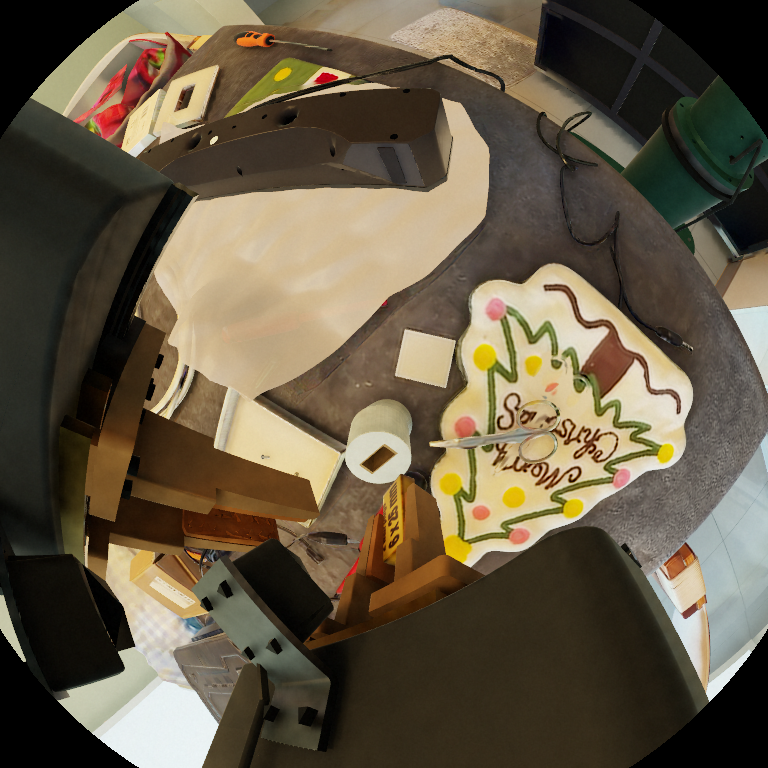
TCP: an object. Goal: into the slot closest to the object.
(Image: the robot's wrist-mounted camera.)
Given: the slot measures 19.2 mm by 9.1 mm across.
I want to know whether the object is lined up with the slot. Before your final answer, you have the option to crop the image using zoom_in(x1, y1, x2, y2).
zoom_in(310, 370, 500, 560)
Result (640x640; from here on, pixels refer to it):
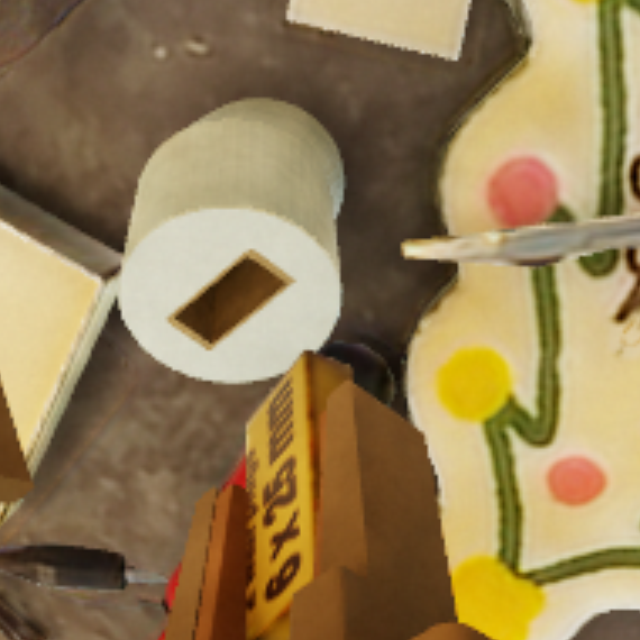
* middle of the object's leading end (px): [296, 391]
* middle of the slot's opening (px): [229, 300]
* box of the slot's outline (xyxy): [173, 253, 287, 345]
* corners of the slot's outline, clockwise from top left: [173, 317], [248, 253], [287, 283], [211, 345]
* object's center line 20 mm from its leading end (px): [298, 494]
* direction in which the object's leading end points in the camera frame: [0.02, -0.40, 0.91]
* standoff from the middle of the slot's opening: 32.7 mm
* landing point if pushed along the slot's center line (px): [292, 262]
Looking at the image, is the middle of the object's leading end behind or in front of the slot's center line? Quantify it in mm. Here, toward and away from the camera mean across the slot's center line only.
8.4 mm in front
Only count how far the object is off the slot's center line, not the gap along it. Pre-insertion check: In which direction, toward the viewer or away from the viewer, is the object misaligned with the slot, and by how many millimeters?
Toward the viewer, 8.4 mm
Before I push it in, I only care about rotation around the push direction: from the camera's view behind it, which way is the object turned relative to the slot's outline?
Counterclockwise
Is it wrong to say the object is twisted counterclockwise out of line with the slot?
No
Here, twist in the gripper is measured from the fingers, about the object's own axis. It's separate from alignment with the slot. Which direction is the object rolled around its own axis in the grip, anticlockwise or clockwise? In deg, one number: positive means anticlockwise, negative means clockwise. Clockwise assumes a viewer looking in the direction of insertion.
11
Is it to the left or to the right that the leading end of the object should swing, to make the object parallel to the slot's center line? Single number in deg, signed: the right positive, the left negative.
0
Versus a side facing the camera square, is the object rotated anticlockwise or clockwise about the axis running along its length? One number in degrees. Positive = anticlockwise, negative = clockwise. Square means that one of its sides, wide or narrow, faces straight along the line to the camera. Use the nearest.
-31
